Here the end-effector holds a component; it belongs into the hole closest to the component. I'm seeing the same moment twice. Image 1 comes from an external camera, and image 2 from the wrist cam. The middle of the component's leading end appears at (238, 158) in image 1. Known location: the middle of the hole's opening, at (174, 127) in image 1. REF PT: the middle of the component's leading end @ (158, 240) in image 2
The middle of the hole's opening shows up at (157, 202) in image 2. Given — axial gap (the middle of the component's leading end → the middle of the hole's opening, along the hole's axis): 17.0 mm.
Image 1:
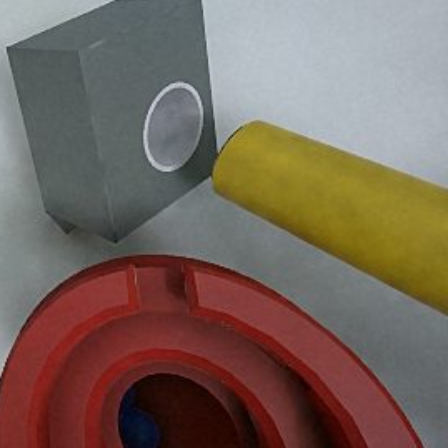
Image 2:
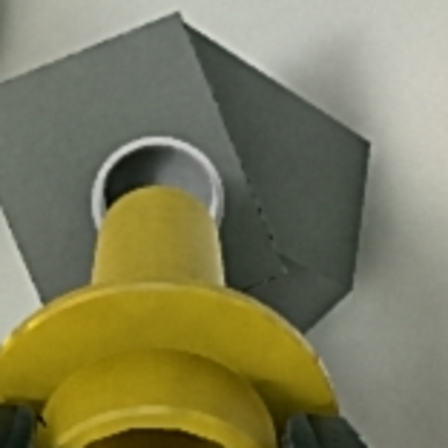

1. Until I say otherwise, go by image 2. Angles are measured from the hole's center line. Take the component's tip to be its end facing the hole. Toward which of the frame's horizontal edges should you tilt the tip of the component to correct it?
Toward the bottom edge
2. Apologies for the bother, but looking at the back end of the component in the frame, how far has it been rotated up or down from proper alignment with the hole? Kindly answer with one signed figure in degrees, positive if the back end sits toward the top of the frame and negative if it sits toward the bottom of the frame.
-12.7°
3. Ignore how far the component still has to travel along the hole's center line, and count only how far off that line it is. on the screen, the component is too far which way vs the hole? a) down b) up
a
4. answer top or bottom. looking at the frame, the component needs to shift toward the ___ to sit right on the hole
top
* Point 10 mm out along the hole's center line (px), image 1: (211, 134)
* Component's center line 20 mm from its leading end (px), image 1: (335, 201)
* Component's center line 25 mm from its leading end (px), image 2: (157, 303)
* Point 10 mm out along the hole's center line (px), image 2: (157, 209)
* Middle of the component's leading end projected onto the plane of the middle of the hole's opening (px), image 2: (158, 226)
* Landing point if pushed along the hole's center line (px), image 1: (172, 143)
